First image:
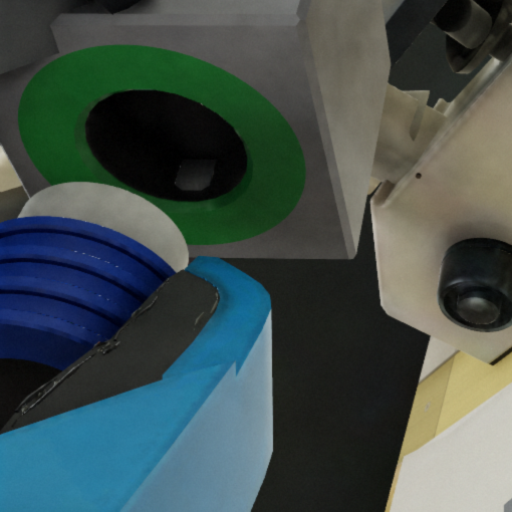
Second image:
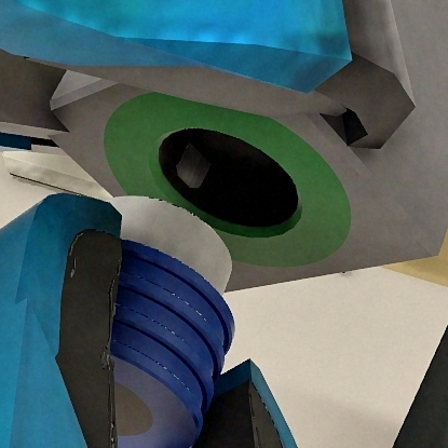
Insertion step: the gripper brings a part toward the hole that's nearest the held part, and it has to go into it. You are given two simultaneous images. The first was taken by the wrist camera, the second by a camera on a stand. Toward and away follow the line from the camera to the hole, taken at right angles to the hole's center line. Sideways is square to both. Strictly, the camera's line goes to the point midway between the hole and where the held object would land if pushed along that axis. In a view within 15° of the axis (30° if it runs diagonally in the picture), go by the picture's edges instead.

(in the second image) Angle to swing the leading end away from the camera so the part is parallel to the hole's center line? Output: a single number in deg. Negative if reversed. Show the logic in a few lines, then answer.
If it were straight, the part would be seen about 61° from end-on
It's seen about 56° from end-on
Its back end leans 61 - 56 = 5° toward the camera, so its leading end points away from the camera
Answer: -5
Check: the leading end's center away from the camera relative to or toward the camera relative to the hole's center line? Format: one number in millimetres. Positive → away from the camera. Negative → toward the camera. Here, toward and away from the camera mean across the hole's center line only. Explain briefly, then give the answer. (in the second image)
The second image: leading end at (159, 243), hole at (224, 184)
The first image: leading end at (106, 240), hole at (164, 153)
Let g be the gap along the axis, d the offset away from the second image's camera, and s the offset to the right in the second image
s ≈ -6.8 mm
In the second image it looks 17.0 mm out along the axis: 0.84 g + 0.55 d + 0.01 s = 17.0
In the first image it looks -4.6 mm across the axis (right is positive): 0.86 d + 0.5 s = -4.6
Solving: g = 21.2 mm, d = -1.4 mm
Answer: -1.4
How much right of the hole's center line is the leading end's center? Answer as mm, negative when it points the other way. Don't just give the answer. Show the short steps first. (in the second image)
Leading end at (159, 243), hole at (224, 184)
Gap along the axis ≈ 21.3 mm
Pushed straight in, it lands at (197, 167)
Its miss has a component of 31.2 px left
Scale that way ≈ 4.58 px/mm
Offset = 31.2 / 4.58 = 6.8 mm
Answer: -6.8
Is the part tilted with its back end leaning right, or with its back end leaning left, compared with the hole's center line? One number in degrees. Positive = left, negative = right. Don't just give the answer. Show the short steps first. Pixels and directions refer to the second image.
Leading end at (159, 243)
20 mm back along its center line: (127, 321)
If it were straight, that would be at (121, 322)
The difference has a component of 5.0 px right
At about 5.02 px/mm, that's 5.0 / 5.02 = 1.0 mm
Its back end leans asin(1.0 / 20) = 3° that way, so its leading end points left
Answer: -3
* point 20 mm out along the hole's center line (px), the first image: (137, 227)
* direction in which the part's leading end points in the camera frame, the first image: [0.03, -0.67, 0.74]
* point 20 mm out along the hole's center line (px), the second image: (190, 256)
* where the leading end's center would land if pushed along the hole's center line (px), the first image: (136, 161)
